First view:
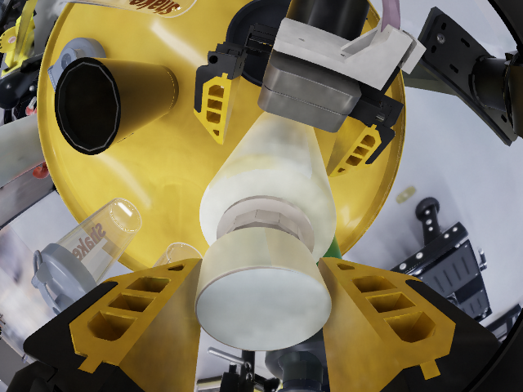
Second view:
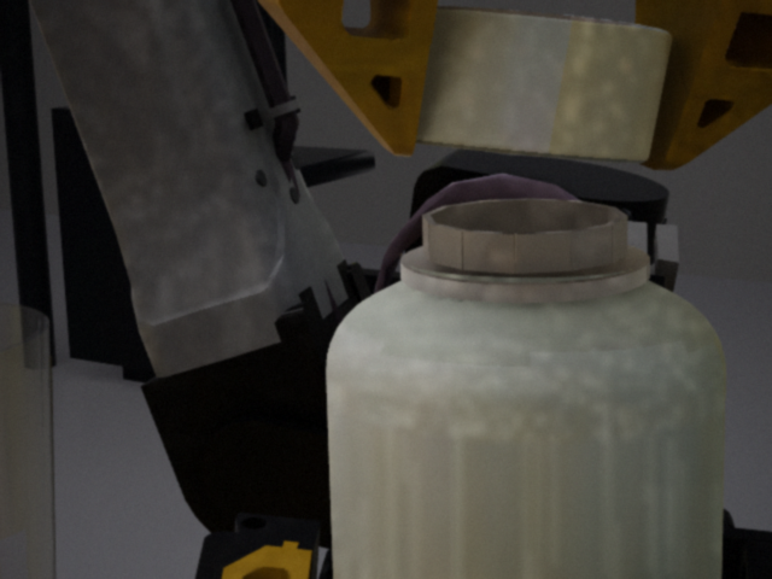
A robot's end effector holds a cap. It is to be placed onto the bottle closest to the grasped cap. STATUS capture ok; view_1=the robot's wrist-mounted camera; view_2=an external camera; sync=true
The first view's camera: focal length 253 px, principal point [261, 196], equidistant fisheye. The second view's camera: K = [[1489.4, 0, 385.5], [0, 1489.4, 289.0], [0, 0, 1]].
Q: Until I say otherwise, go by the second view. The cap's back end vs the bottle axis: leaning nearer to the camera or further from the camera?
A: further

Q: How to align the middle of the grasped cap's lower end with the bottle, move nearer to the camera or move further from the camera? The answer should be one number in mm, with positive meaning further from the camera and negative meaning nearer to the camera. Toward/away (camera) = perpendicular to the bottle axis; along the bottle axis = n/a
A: 0

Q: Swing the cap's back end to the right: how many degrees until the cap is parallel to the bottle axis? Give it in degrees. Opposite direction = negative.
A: -7

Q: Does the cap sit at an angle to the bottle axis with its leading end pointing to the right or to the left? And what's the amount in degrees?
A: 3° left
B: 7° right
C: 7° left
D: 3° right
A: C
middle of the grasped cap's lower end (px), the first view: [257, 272]
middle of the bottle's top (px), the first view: [261, 254]
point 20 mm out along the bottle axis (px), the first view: [254, 289]
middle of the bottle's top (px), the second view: [522, 215]
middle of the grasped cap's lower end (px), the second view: [522, 153]
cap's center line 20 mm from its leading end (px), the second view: [535, 38]
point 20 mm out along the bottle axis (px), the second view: [521, 102]
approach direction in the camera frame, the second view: [0.03, 0.97, 0.22]
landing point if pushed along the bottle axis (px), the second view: [522, 215]
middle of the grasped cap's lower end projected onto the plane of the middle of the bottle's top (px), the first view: [261, 254]
